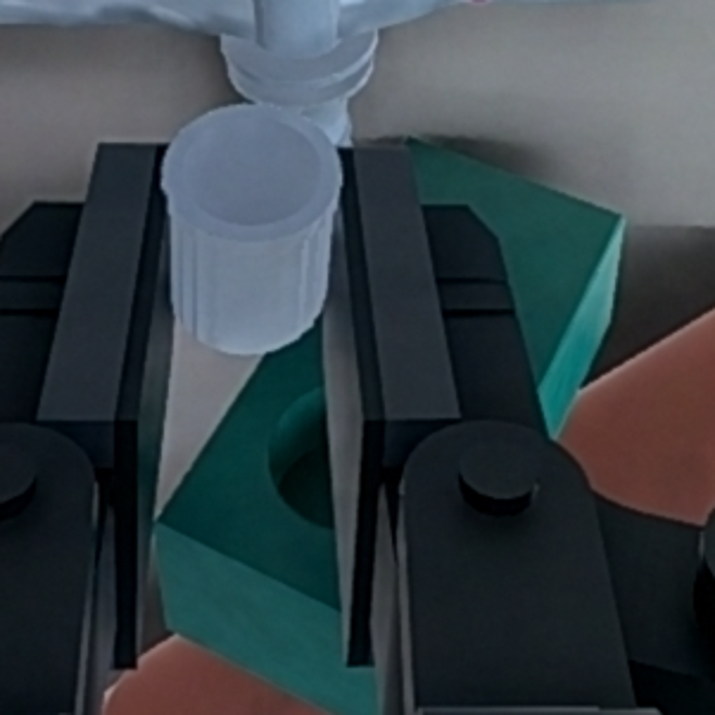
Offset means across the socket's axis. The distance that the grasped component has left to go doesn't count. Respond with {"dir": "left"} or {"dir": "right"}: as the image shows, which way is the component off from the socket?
{"dir": "left"}
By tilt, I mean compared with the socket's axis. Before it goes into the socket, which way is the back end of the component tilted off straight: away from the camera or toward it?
The back end is tilted 2° toward the camera.
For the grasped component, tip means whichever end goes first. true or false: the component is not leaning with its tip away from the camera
false
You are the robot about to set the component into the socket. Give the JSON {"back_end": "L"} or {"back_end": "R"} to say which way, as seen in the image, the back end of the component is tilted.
{"back_end": "R"}
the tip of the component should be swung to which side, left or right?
right
